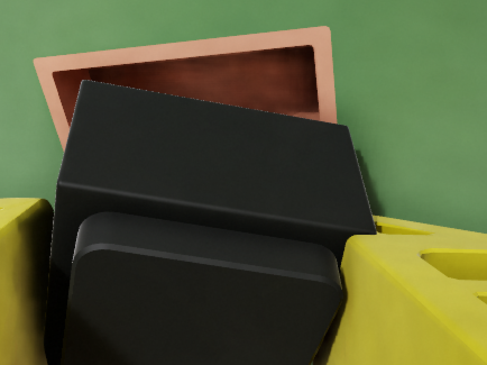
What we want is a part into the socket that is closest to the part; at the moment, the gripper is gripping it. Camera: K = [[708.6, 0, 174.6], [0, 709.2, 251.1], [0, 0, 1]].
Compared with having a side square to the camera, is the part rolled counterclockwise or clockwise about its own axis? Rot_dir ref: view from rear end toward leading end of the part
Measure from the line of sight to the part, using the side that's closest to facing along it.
clockwise

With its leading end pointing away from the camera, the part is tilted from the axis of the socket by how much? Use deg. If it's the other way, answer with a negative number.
0
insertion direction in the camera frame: [0.22, -0.63, 0.75]
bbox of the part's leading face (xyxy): [61, 78, 349, 303]
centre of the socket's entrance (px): (199, 174)
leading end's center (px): (191, 206)
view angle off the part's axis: 40°

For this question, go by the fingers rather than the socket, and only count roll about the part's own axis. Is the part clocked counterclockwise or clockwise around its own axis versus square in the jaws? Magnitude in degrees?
11° clockwise

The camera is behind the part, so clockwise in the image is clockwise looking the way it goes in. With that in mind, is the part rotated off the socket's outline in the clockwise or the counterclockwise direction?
It's rotated off in the clockwise direction.

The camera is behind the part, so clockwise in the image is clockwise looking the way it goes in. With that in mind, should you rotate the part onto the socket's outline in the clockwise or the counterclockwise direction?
Rotate it in the counterclockwise direction.
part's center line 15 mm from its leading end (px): (190, 289)

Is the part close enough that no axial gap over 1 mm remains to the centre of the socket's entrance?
no
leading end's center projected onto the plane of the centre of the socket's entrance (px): (202, 174)
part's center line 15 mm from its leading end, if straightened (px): (165, 282)
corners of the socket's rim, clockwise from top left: (50, 71), (313, 44), (333, 266), (115, 269)
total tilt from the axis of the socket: 11°
